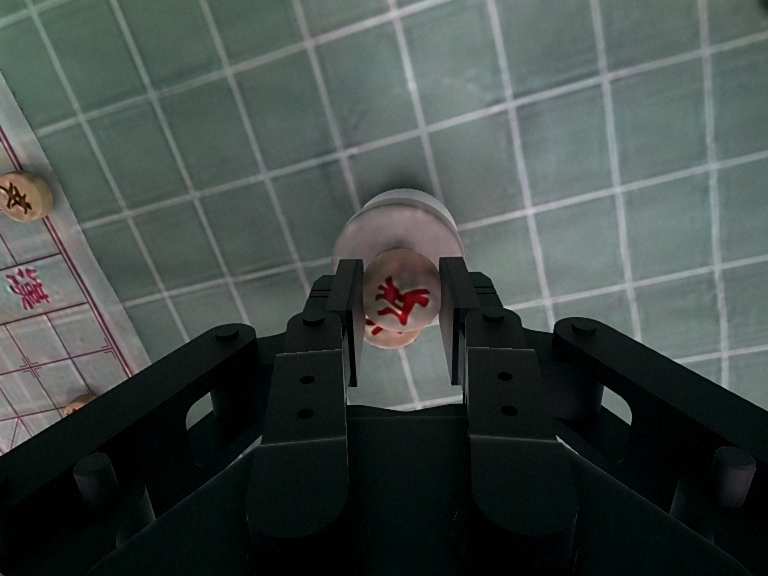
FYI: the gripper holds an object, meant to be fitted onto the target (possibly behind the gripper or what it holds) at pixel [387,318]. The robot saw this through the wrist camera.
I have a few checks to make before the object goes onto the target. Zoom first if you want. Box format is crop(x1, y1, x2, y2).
crop(260, 130, 550, 420)
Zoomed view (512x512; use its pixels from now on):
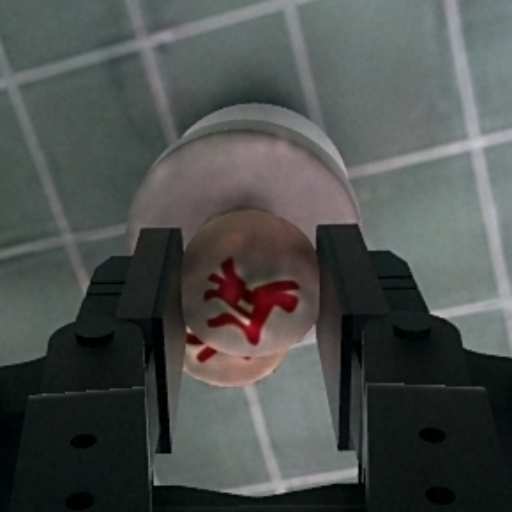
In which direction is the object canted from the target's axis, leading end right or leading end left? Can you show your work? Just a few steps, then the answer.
Leading end at [249, 271]
10 mm back along its center line: [250, 299]
If it were straight, that would be at [244, 293]
The difference has a component of 6.8 px right
At about 5.92 px/mm, that's 6.8 / 5.92 = 1.1 mm
Its rear end leans asin(1.1 / 10) = 6° that way, so its leading end points left
Answer: left
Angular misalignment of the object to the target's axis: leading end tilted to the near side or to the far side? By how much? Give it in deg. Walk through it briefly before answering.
Leading end at [249, 271]
10 mm back along its center line: [250, 299]
If it were straight, that would be at [244, 293]
The difference has a component of 4.7 px to the far side
At about 5.39 px/mm, that's 4.7 / 5.39 = 0.9 mm
Its rear end leans asin(0.9 / 10) = 5° that way, so its leading end points to the near side
Answer: 5 deg to the near side
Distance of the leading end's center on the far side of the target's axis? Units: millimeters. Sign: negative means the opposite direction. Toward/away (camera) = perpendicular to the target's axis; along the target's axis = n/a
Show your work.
Leading end at [249, 271], target at [224, 332]
Gap along the axis ≈ 5.3 mm
Pushed straight on, it lands at [252, 260]
Its miss has a component of 76.3 px to the near side
Scale that way ≈ 4.85 px/mm
Offset = 76.3 / 4.85 = 15.7 mm
Answer: -15.7
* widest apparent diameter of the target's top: 129 px
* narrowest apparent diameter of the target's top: 115 px
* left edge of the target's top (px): [161, 317]
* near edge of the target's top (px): [237, 273]
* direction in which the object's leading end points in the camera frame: [0.02, -0.49, 0.87]
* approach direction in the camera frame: [0.11, -0.39, 0.92]
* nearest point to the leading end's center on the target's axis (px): [221, 345]
